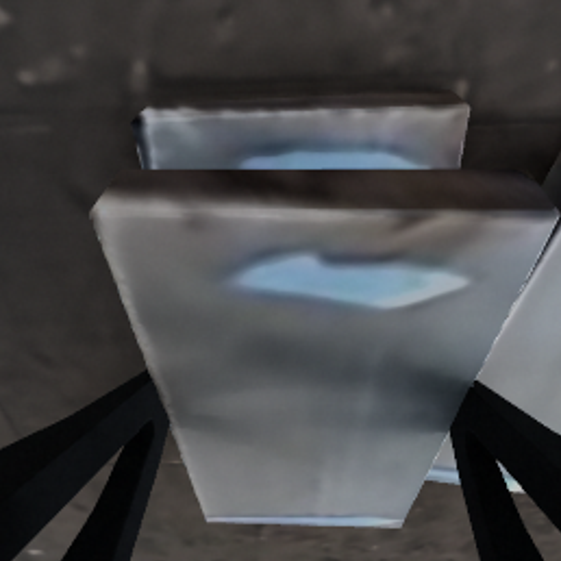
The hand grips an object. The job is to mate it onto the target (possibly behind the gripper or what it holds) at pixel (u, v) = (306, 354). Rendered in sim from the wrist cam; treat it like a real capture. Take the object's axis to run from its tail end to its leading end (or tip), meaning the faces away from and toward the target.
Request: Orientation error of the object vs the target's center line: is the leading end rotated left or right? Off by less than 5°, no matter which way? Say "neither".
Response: neither
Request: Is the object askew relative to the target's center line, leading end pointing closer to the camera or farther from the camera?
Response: closer
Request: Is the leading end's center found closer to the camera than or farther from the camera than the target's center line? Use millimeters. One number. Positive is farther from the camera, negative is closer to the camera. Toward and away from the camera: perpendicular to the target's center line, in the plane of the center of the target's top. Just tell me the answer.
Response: 1
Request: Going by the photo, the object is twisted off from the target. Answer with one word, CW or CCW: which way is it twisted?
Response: CW
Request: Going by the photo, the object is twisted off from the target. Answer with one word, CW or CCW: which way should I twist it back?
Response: CCW
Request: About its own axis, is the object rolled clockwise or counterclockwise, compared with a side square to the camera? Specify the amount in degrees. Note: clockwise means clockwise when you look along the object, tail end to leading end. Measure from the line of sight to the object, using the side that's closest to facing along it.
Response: 0°
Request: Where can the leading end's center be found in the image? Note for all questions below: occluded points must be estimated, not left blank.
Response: (307, 388)
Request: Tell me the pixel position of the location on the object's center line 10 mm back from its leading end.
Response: (307, 419)
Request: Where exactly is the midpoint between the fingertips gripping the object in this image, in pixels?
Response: (309, 384)
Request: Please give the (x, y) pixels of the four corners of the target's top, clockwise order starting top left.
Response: (118, 116), (474, 105), (405, 479), (221, 480)
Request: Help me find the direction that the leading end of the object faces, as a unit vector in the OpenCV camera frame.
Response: [0.03, -0.65, 0.76]
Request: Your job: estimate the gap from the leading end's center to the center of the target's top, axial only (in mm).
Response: 12 mm
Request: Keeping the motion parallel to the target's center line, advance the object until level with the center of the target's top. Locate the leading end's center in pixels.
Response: (308, 357)
